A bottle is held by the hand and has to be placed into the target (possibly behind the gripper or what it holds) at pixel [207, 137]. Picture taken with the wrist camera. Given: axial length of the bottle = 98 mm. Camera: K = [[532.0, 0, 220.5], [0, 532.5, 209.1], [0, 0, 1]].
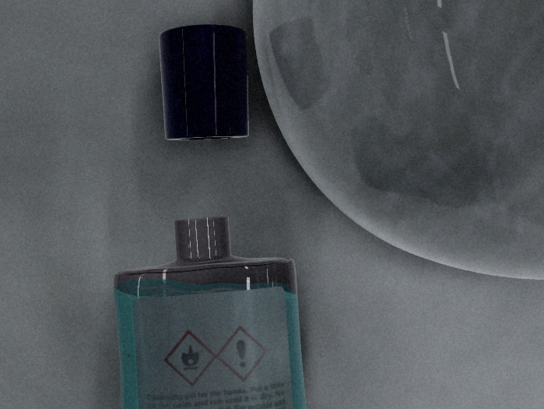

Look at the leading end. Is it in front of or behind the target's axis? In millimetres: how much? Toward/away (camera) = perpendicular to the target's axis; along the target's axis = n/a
Unclear from this view: probably between 5.0 mm in front and 21.0 mm behind. I'd look again from closer, or from another side.

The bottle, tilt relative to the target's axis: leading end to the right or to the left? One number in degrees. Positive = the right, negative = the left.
-1

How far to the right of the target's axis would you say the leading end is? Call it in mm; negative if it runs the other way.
-2.9

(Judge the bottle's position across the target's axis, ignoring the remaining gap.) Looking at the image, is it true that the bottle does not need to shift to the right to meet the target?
No

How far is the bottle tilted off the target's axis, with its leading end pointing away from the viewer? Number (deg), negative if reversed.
+8

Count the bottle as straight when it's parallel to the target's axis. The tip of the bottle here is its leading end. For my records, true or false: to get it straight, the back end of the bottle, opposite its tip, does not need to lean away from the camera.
False

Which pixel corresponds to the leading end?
(201, 218)

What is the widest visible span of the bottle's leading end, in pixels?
55 px

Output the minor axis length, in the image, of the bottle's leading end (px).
2 px

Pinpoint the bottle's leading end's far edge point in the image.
(201, 219)

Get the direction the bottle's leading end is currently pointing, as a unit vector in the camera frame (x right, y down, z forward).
[-0.07, -1.00, 0.05]

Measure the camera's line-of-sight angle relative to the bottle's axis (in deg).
88 degrees

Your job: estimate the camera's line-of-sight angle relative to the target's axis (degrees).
88 degrees

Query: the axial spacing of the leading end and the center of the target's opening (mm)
21.9 mm

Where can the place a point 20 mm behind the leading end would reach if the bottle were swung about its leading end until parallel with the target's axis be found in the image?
(205, 290)

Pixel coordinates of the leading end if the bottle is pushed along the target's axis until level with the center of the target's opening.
(196, 138)
